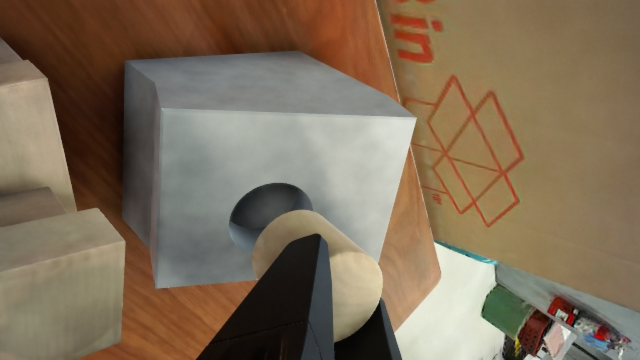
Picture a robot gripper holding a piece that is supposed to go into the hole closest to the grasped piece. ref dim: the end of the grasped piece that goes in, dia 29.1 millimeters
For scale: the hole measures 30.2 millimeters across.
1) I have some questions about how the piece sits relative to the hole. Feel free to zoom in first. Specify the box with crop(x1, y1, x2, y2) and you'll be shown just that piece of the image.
crop(190, 130, 410, 350)
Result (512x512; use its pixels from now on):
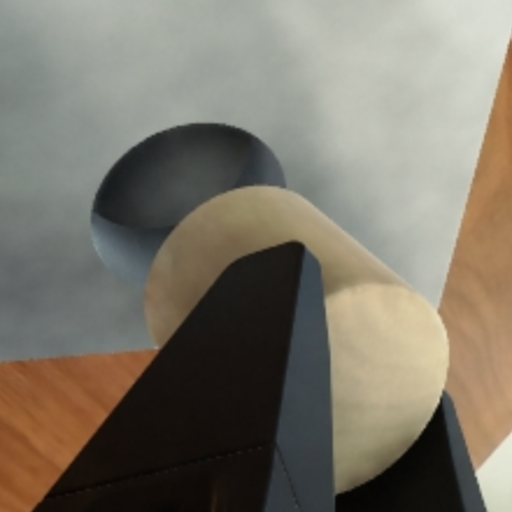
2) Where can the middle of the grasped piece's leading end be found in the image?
(240, 280)
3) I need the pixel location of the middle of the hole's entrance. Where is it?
(191, 210)
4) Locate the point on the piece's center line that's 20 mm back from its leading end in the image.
(310, 351)
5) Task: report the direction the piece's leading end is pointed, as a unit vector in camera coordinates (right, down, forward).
[-0.48, -0.34, 0.81]
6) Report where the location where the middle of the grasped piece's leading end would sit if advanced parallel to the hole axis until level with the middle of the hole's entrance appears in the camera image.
(205, 212)
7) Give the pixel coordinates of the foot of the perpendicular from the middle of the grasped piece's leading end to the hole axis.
(224, 278)
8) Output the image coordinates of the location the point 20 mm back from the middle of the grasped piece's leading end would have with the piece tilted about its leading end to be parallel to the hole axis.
(286, 373)
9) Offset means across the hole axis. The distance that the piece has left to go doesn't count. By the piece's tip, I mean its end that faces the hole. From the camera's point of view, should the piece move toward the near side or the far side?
Toward the near side.
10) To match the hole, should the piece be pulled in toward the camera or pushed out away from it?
Pulled in
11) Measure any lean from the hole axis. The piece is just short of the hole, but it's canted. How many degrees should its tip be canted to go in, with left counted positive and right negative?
-11.1°
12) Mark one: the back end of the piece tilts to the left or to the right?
right
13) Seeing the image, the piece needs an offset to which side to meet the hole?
The left
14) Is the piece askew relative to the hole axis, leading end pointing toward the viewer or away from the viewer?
Away
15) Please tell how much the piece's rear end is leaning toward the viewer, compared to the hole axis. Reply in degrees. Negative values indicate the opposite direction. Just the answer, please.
3.0
